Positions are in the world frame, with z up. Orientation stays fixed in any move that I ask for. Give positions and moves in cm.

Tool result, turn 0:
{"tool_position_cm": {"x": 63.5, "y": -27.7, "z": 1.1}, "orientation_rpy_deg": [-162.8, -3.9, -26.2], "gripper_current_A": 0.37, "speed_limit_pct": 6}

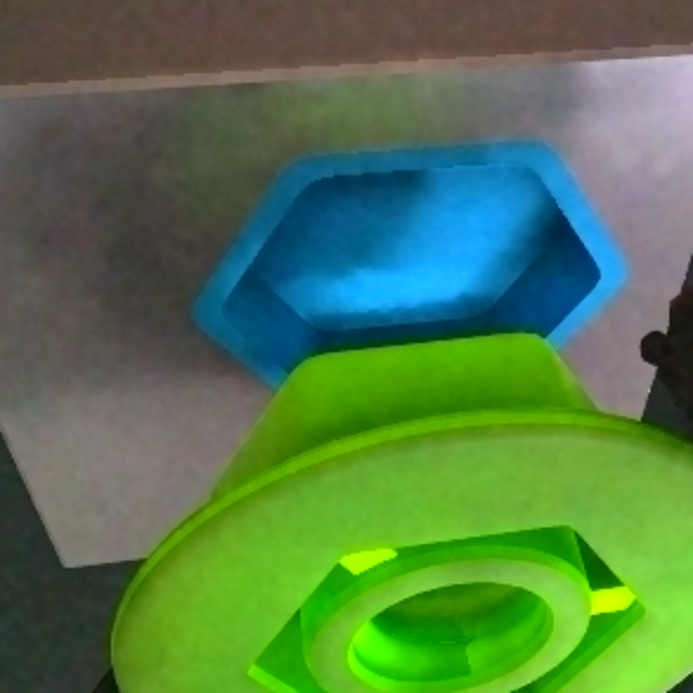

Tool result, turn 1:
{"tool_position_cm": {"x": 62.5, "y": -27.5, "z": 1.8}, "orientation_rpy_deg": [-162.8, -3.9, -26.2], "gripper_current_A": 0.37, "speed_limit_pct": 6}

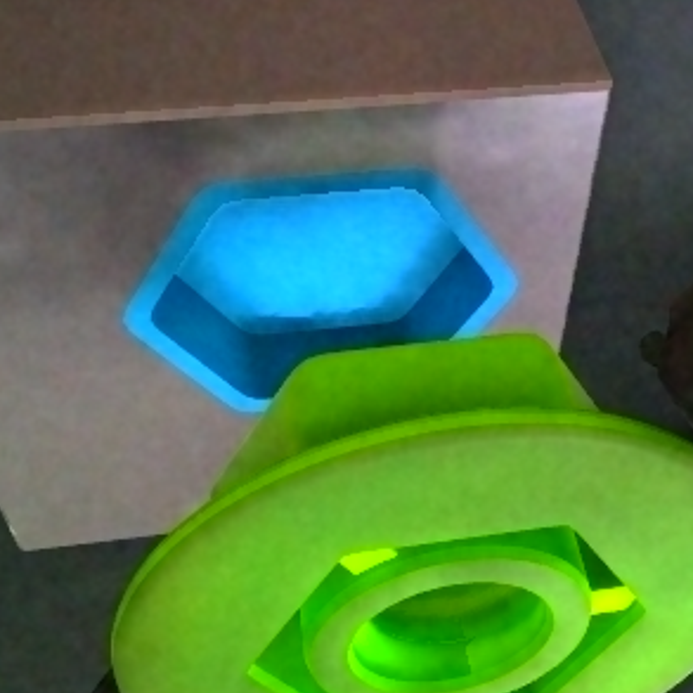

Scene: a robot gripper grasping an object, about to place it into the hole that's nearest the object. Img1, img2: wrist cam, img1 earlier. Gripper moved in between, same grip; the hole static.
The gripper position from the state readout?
{"x": 62.5, "y": -27.5, "z": 1.8}

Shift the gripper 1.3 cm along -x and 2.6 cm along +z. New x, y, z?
{"x": 61.2, "y": -27.5, "z": 4.4}
